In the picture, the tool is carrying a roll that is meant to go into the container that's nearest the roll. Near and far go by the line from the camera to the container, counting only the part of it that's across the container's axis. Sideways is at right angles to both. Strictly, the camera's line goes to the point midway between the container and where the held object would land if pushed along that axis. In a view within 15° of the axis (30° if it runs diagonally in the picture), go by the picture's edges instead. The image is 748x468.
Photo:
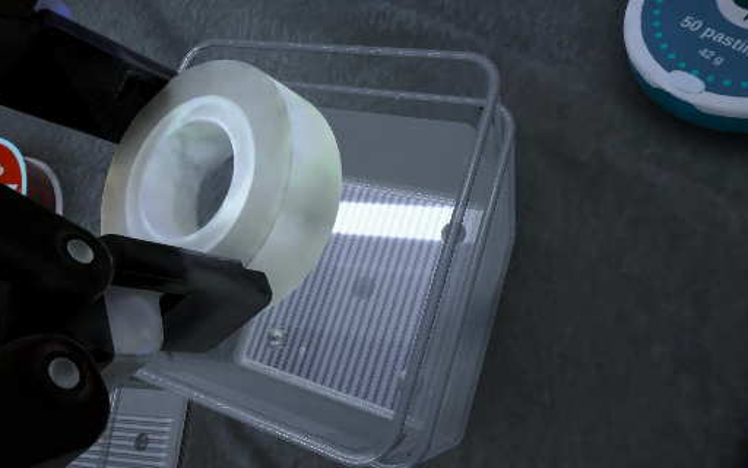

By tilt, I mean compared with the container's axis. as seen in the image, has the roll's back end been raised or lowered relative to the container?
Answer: it's been lowered.
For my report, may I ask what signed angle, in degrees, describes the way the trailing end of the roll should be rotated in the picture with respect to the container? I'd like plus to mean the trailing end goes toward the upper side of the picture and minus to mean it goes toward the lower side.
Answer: +11.0°
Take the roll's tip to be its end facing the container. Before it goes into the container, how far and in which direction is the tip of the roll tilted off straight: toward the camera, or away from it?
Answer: 3.9° toward the camera
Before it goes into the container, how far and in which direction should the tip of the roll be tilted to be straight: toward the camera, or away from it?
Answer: 3.9° away from the camera
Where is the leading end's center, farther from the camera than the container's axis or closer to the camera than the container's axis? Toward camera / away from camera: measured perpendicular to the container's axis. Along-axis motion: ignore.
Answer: Closer
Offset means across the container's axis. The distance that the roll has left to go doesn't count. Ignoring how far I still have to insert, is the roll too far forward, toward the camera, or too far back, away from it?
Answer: It's too far forward.
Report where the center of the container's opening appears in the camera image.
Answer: (265, 206)
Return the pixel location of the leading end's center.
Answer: (243, 200)
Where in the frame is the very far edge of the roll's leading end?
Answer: (183, 149)
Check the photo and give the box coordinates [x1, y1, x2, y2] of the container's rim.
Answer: [61, 42, 497, 466]
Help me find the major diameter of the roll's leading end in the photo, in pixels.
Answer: 238 px
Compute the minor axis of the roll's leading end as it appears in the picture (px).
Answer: 170 px
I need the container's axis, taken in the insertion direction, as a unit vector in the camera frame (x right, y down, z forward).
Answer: [0.42, 0.42, 0.81]
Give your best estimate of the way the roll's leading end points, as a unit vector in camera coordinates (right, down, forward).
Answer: [0.58, 0.29, 0.76]
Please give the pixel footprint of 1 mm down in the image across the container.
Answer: 3.9
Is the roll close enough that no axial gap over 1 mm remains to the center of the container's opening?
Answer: No
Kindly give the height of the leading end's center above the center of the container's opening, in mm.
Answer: 18.5 mm
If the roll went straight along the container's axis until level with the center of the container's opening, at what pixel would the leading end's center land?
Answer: (278, 229)
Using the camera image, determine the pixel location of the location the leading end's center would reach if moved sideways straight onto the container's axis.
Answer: (229, 177)
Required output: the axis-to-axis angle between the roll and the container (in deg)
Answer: 11.6°
